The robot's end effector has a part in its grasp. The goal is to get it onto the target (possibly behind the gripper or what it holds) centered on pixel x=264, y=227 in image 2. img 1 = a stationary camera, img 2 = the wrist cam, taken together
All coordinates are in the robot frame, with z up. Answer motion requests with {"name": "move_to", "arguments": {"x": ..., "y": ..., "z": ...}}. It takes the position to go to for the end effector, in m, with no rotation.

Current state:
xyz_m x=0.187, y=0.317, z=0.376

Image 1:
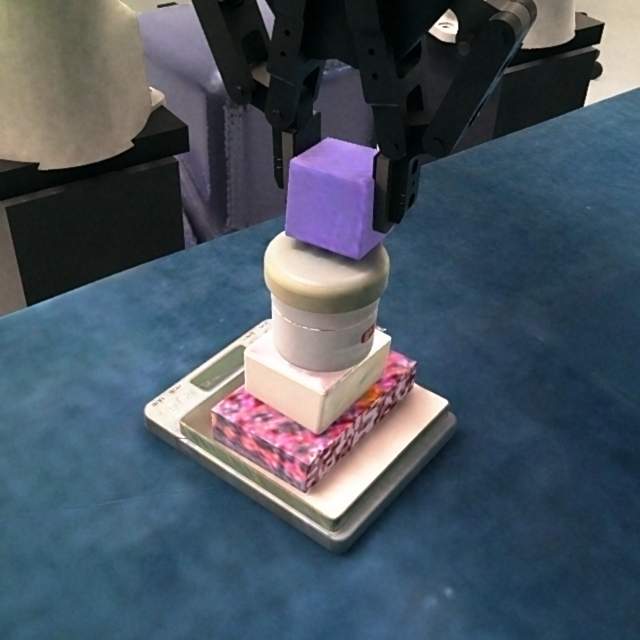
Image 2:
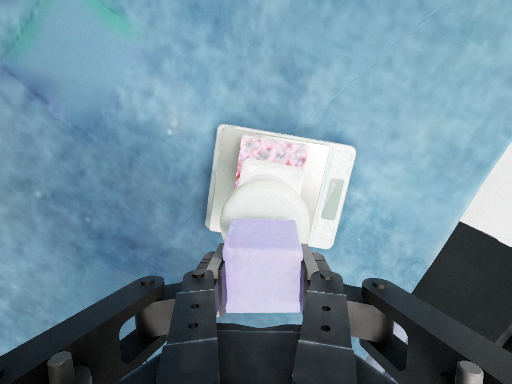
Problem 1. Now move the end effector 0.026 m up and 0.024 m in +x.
{"name": "move_to", "arguments": {"x": 0.211, "y": 0.317, "z": 0.402}}
